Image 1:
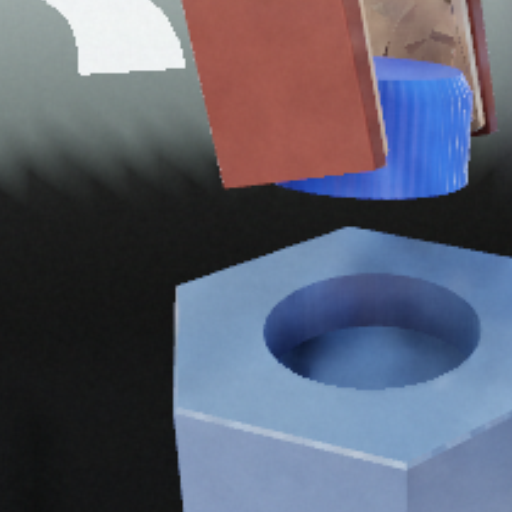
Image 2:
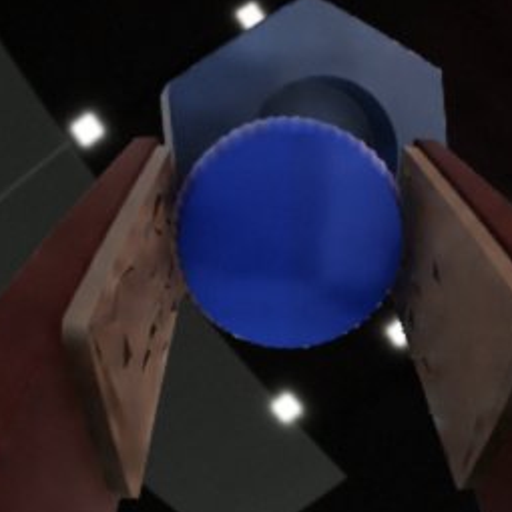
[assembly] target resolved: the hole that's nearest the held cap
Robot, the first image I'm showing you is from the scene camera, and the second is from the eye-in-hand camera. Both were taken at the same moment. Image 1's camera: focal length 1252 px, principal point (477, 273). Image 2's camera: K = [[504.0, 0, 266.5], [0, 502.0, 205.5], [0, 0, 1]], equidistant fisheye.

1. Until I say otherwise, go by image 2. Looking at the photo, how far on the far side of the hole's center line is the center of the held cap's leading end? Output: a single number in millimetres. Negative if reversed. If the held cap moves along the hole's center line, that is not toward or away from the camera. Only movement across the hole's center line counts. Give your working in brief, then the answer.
Image 2: leading end at (284, 217), hole at (325, 157)
Image 1: leading end at (364, 175), hole at (373, 327)
Let g be the gap along the axis, d the offset away from image 2's camera, and s the offset downward in image 2
s ≈ 11.4 mm
In image 2 it looks -5.2 mm out along the axis: 0.36 g + 0.92 d - 0.15 s = -5.2
In image 1 it looks 22.3 mm out along the axis: 0.85 g - 0.39 d + 0.36 s = 22.3
Solving: g = 16.7 mm, d = -10.3 mm
Answer: -10.3
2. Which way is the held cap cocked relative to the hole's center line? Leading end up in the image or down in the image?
up
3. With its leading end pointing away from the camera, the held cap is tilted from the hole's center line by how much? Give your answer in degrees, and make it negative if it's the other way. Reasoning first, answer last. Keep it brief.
Leading end at (284, 217)
10 mm back along its center line: (289, 234)
If it were straight, that would be at (306, 228)
The difference has a component of 14.6 px toward the camera
At about 7.18 px/mm, that's 14.6 / 7.18 = 2.0 mm
Its tail end leans asin(2.0 / 10) = 12° that way, so its leading end points away from the camera
Answer: 12
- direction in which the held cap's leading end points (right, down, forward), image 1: [-0.07, 0.96, 0.27]
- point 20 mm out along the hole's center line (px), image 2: (373, 162)
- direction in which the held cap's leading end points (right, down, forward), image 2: [-0.02, -0.20, 0.98]
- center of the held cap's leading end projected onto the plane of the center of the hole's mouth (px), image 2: (258, 203)
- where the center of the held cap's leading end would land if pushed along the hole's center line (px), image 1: (364, 274)
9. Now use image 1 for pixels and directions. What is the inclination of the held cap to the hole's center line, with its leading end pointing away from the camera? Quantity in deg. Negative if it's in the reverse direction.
-14
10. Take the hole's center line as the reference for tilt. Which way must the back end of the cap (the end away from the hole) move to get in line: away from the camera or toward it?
Toward it
